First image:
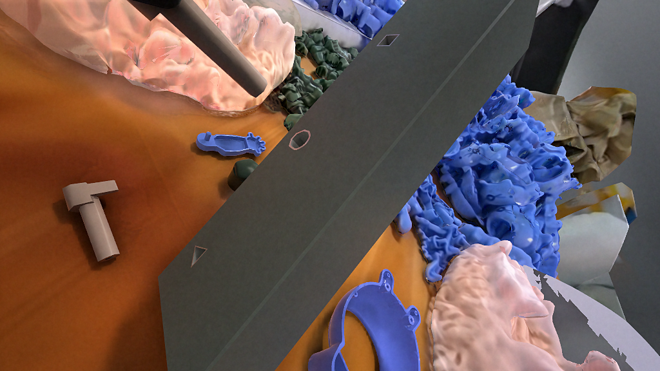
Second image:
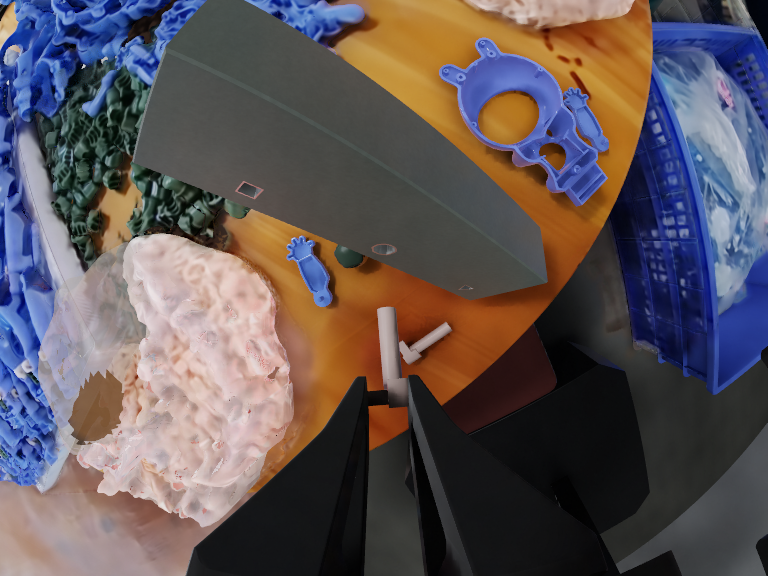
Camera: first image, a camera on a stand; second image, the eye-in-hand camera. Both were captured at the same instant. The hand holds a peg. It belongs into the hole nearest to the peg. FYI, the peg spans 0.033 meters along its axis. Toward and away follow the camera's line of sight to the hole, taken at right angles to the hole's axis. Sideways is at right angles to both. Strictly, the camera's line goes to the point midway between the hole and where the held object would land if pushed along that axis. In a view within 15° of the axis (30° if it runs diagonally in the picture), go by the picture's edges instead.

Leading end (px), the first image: x=258, y=88
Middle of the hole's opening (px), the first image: x=299, y=139
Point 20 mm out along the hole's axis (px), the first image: x=261, y=96
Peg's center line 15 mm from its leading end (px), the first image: x=209, y=39
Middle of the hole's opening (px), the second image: x=384, y=249
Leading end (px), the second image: x=386, y=309
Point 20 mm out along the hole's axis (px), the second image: x=381, y=302
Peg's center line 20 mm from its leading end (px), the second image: x=391, y=368
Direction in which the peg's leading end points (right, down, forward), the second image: [-0.08, -0.95, 0.32]
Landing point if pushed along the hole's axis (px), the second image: x=389, y=247
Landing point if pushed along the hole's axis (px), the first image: x=304, y=141

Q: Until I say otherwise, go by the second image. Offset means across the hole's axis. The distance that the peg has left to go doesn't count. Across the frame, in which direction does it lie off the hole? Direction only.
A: right

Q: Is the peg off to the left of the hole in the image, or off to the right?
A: It's off to the right.

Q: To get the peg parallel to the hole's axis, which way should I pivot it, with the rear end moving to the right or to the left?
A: Left

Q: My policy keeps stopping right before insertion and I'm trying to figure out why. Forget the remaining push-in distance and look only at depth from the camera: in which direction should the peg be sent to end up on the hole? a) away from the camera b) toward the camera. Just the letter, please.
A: a

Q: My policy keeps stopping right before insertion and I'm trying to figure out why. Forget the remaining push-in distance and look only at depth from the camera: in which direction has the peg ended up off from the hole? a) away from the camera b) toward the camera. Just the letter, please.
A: b
